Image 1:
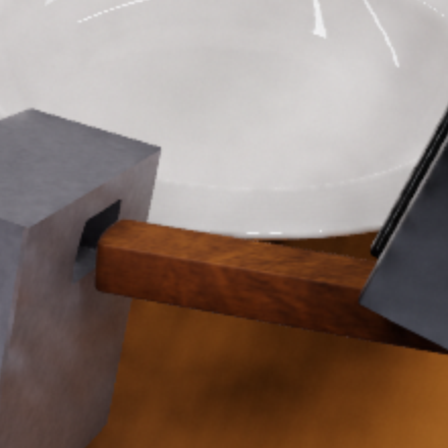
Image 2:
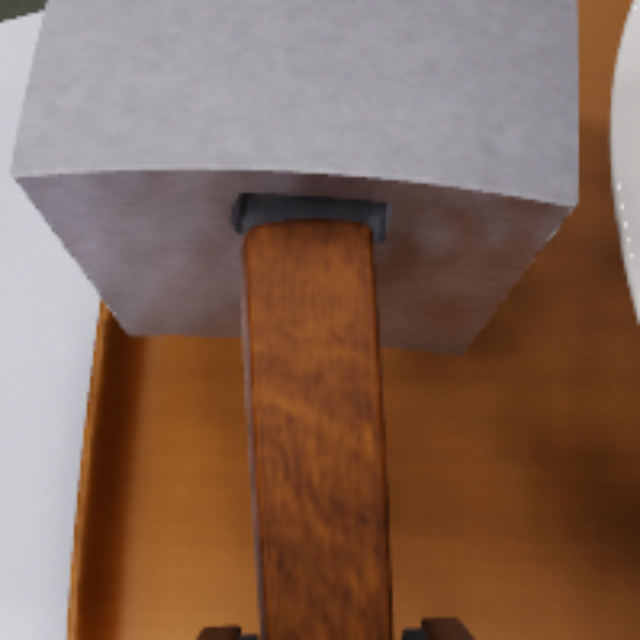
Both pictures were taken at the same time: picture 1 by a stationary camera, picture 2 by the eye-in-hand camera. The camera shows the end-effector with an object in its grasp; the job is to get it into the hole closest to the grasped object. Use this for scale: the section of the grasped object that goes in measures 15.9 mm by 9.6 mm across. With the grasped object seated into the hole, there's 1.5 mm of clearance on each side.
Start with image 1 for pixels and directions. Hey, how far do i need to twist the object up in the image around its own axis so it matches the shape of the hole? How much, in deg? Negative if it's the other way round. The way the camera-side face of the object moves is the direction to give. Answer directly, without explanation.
2

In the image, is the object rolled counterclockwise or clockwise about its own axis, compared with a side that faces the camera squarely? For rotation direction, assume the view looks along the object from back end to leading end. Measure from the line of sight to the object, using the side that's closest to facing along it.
counterclockwise

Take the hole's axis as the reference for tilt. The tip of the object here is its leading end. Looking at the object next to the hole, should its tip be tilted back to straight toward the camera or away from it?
Its tip should be tilted back away from the camera.

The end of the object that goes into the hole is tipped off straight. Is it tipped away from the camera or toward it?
toward

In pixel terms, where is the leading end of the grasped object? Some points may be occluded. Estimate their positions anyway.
x=101, y=253

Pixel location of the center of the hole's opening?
x=97, y=240

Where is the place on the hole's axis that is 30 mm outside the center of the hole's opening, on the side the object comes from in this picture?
x=245, y=291

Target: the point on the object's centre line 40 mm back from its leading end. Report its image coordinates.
x=313, y=290

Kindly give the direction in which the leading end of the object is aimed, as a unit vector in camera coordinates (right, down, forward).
[-0.95, -0.13, 0.29]

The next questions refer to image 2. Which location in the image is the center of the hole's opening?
x=308, y=218

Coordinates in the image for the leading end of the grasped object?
x=303, y=235

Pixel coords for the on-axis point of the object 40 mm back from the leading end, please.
x=321, y=549

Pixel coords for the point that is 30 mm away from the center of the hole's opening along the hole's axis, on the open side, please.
x=288, y=453

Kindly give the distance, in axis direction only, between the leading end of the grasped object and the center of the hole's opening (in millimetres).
1.6 mm

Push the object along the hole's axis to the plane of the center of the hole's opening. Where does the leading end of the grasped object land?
x=304, y=223

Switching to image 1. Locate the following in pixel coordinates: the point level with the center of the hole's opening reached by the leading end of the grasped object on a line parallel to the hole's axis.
x=94, y=250
